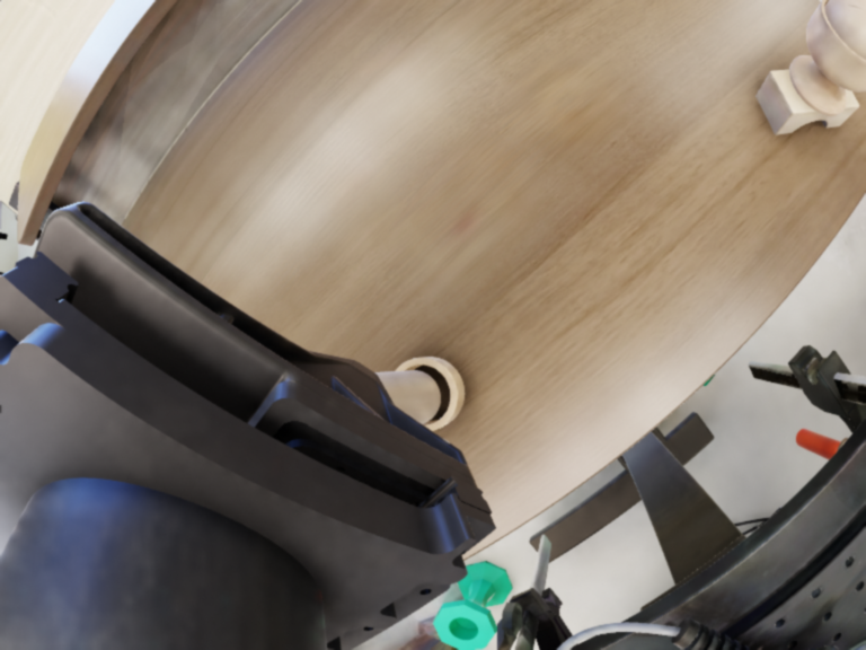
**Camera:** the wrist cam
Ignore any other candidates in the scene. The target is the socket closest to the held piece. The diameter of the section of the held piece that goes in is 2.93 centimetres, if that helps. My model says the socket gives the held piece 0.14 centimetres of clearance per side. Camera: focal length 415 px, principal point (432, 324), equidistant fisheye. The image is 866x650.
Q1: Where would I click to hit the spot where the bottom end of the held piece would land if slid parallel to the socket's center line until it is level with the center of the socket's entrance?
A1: (415, 397)

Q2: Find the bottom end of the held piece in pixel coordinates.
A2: (415, 397)

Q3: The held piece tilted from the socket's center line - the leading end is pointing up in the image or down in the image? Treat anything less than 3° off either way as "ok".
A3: ok

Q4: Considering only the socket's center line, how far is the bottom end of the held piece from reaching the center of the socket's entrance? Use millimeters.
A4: 0.5 mm

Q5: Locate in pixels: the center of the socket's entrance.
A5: (421, 395)

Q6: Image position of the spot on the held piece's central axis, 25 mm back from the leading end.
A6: (396, 401)

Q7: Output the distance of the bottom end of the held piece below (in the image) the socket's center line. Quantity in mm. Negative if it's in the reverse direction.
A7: 0.3

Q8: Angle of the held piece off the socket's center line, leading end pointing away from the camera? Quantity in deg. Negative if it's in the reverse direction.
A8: 0.8

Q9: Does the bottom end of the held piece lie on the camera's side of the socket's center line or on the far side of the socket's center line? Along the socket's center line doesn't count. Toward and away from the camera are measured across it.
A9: Far side

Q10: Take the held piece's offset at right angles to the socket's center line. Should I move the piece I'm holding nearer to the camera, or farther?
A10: I should move it nearer.

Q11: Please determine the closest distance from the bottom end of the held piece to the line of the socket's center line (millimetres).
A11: 3.5 mm
